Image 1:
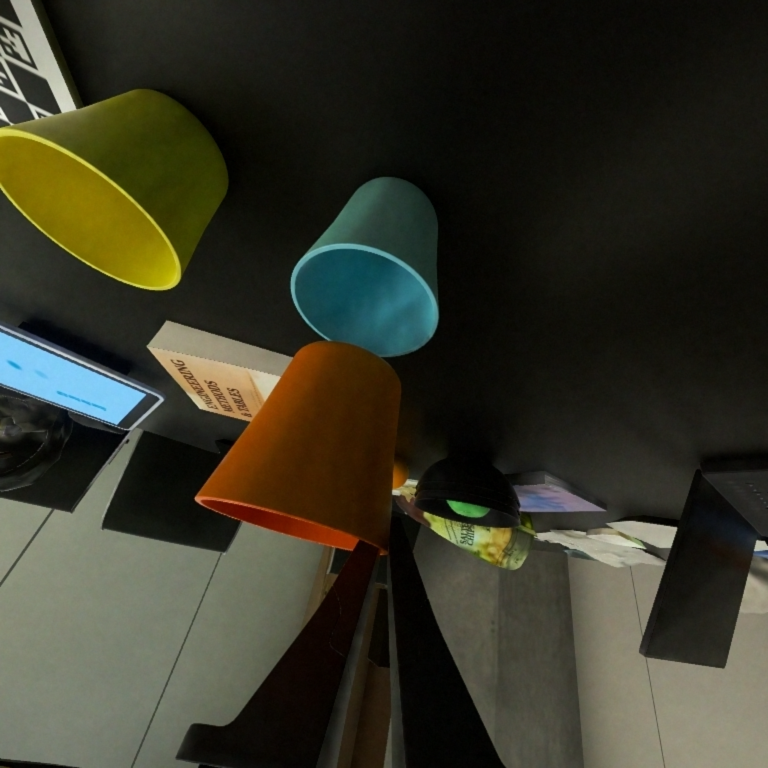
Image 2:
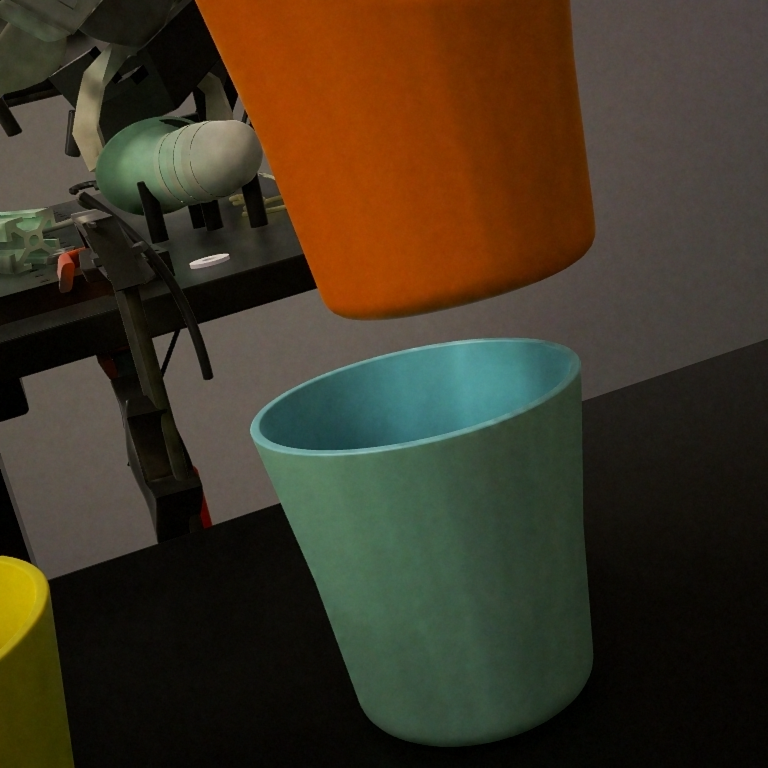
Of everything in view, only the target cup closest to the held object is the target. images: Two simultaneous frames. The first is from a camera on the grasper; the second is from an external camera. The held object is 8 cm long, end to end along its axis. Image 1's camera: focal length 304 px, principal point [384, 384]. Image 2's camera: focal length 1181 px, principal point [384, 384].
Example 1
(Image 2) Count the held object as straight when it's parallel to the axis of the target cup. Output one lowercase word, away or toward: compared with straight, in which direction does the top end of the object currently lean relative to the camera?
away

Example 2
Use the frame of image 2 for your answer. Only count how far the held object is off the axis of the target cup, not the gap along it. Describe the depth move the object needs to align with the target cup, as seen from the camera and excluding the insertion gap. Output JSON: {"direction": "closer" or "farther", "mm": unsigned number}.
{"direction": "farther", "mm": 16.0}

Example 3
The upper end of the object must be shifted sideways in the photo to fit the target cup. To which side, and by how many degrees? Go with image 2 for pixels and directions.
Right, 3°

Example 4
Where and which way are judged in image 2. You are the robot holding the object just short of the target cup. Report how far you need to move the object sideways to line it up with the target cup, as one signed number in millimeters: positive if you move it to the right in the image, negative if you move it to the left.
-15.8 mm

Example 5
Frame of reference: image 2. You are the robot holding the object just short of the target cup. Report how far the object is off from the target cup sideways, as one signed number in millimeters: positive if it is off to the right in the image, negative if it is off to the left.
+15.8 mm
